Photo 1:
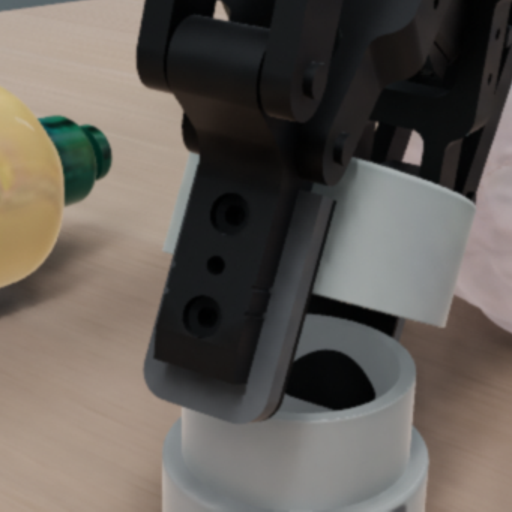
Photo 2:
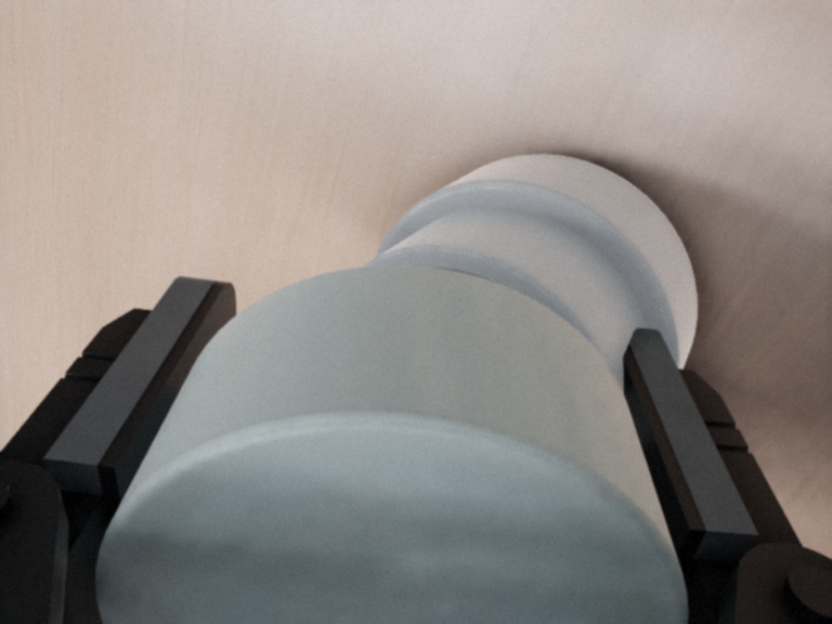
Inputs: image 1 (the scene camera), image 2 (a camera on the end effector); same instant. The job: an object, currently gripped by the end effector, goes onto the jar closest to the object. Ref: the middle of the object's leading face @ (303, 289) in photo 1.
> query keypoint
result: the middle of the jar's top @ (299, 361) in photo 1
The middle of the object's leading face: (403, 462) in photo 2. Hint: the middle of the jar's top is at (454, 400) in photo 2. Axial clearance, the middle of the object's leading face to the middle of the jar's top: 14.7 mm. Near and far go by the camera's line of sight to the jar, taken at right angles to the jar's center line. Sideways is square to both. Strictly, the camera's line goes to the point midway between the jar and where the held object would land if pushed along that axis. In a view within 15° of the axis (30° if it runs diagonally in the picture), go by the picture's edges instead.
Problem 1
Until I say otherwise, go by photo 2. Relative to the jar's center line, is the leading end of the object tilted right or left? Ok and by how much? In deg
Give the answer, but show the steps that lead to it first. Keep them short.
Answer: Leading end at (403, 462)
20 mm back along its center line: (390, 613)
If it were straight, that would be at (302, 577)
The difference has a component of 90.0 px right
At about 10.68 px/mm, that's 90.0 / 10.68 = 8.4 mm
Its tail end leans asin(8.4 / 20) = 25° that way, so its leading end points left
Answer: 25° left
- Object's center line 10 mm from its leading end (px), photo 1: (317, 237)
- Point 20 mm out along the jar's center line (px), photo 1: (302, 263)
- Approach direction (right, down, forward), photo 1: [-0.04, 0.93, 0.36]
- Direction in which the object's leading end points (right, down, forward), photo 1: [-0.26, 0.96, -0.03]
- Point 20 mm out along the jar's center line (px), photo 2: (378, 486)
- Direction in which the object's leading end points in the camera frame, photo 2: [0.05, -0.53, 0.84]
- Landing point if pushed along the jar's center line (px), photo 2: (455, 402)
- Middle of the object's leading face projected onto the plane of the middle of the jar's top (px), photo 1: (300, 360)
